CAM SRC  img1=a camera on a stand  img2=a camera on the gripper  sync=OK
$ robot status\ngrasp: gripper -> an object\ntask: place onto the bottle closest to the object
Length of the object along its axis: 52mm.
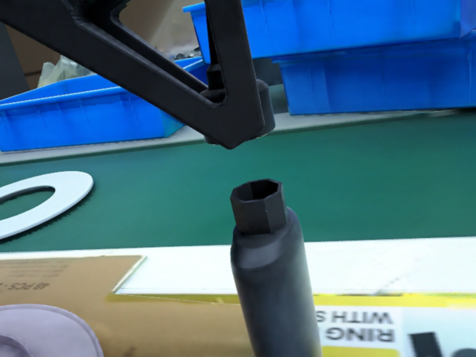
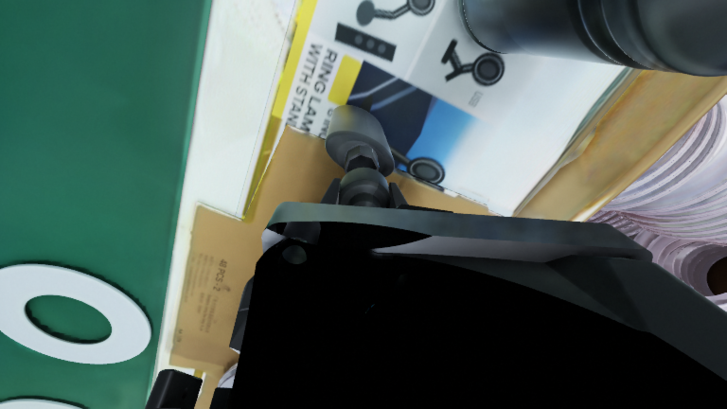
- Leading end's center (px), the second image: (363, 190)
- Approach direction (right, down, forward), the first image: [0.20, 0.91, 0.37]
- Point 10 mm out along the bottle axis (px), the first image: (251, 166)
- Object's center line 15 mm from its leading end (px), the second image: (364, 204)
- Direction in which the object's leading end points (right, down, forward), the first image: [0.21, 0.92, 0.34]
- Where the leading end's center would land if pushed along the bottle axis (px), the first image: (252, 191)
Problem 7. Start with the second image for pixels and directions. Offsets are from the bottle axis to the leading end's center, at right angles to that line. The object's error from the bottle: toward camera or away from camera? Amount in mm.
Away from camera, 2 mm.
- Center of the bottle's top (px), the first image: (256, 190)
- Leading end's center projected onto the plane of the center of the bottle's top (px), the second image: (362, 171)
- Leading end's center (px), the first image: (240, 133)
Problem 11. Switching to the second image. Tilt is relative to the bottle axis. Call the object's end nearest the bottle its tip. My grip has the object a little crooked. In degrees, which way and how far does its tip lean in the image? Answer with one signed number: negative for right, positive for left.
-2°
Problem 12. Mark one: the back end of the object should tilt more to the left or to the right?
right
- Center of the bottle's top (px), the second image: (361, 169)
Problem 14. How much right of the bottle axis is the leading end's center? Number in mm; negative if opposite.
0
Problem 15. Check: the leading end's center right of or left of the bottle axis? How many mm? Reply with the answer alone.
0 mm
